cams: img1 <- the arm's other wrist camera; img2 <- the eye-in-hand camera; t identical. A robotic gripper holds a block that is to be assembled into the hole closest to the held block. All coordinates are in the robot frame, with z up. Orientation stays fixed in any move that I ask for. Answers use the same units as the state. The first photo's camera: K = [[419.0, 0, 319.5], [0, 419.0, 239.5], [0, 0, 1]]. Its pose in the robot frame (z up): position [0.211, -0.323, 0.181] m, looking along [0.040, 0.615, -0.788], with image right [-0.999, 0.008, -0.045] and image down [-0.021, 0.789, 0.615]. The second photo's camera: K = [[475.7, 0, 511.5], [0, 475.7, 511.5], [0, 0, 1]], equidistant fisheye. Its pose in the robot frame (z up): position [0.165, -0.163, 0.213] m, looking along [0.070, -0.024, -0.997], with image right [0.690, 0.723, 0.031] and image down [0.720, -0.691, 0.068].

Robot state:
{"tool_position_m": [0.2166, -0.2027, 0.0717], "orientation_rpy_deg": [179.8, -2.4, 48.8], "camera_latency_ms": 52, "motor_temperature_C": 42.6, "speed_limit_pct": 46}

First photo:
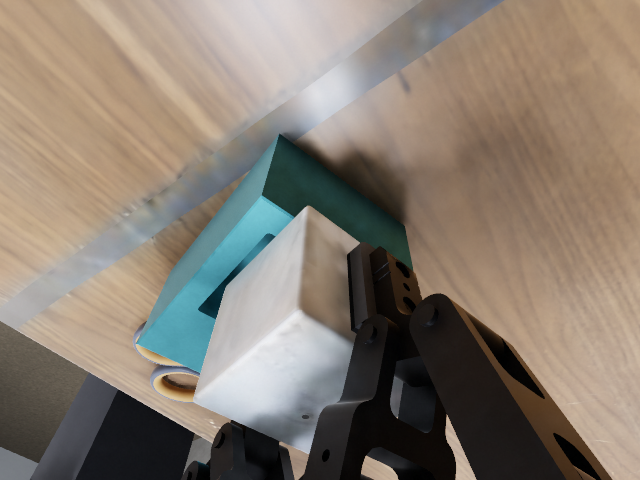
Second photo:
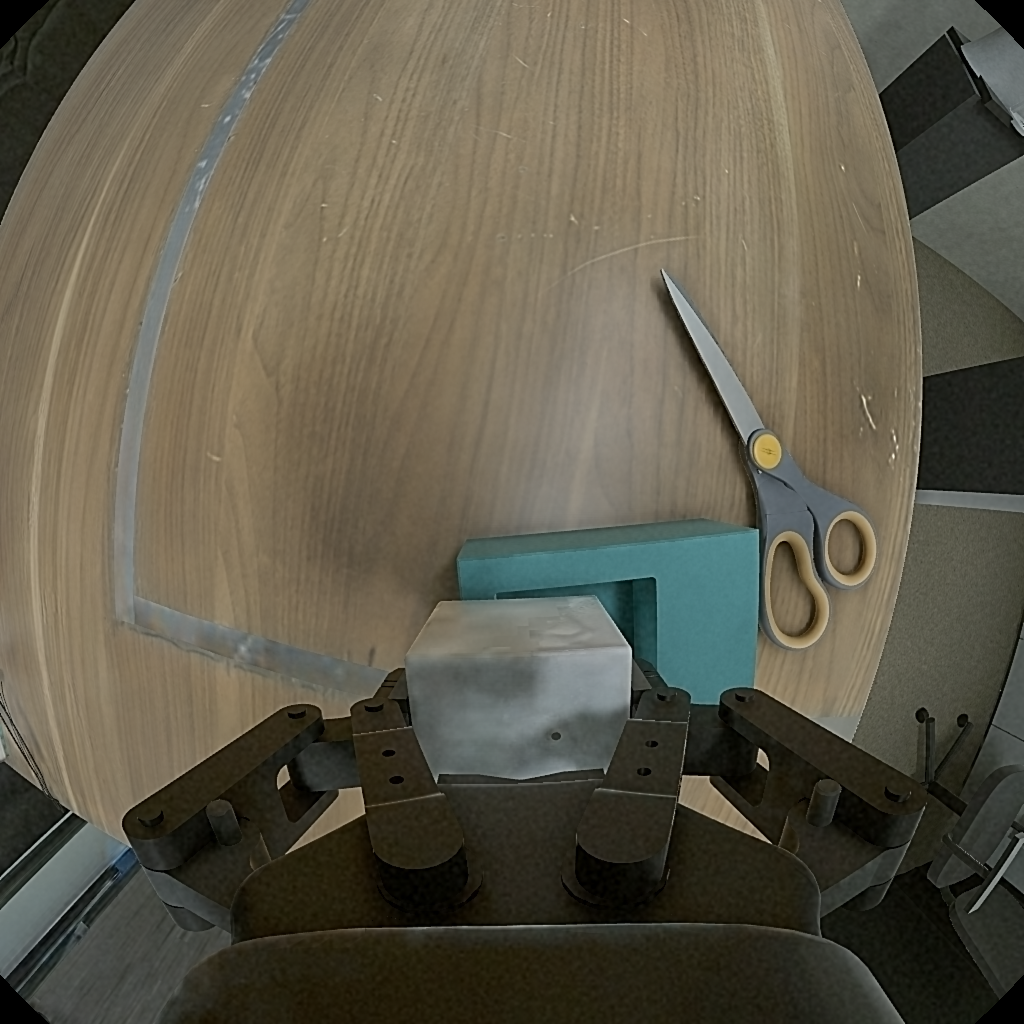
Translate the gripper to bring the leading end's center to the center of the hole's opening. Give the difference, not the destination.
[0.0139, 0.0170, -0.0026]
